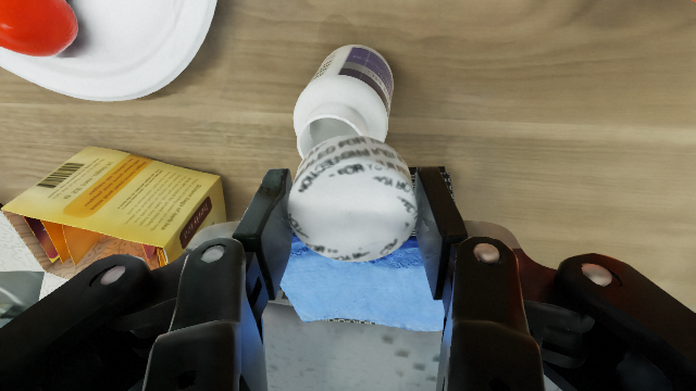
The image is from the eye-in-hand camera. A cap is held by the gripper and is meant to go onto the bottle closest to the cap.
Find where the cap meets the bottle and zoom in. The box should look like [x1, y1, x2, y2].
[210, 0, 500, 290]
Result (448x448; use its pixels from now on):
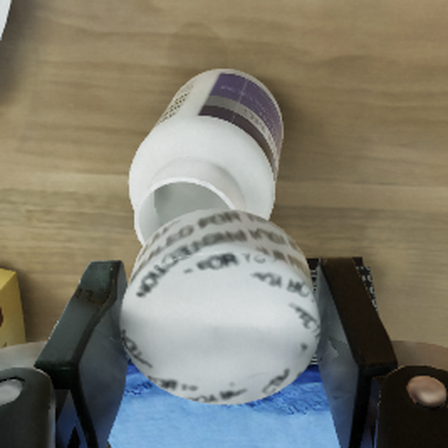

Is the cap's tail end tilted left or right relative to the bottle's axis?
Right

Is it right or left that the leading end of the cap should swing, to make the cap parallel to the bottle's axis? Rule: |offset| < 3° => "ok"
Right

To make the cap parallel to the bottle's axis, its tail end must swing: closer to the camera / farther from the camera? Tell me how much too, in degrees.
Farther, 3°

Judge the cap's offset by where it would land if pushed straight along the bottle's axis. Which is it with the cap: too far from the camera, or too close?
Too close to the camera, 11.4 mm.

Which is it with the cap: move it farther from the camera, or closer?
Move it farther from the camera, 11.4 mm.
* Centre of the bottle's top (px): (187, 228)
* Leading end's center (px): (222, 285)
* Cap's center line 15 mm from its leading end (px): (221, 330)
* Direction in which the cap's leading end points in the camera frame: [0.02, -0.60, 0.80]

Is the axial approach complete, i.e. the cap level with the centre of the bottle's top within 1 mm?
No
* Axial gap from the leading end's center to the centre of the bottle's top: 35.4 mm
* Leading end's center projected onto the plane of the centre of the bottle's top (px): (241, 208)
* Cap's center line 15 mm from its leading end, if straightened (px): (211, 330)
